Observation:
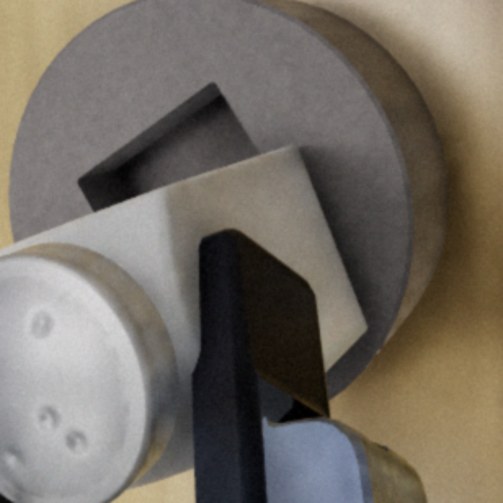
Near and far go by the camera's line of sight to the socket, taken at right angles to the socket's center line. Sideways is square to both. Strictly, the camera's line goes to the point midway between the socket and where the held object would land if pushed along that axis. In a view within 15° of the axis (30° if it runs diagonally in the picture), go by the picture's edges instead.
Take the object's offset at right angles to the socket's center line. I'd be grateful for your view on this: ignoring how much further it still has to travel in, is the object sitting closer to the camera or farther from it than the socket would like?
closer

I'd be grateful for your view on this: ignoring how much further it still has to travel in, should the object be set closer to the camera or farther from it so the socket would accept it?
farther

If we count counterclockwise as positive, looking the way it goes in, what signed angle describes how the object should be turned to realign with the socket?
12°

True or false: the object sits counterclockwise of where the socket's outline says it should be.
False.

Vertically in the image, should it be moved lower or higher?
Higher

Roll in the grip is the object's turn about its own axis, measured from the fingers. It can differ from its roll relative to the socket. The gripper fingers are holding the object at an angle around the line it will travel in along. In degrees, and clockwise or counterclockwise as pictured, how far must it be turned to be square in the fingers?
2 degrees, counterclockwise

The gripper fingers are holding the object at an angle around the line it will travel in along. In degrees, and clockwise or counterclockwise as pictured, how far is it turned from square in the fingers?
2 degrees, clockwise

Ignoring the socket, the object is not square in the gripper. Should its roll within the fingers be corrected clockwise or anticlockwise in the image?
Anticlockwise
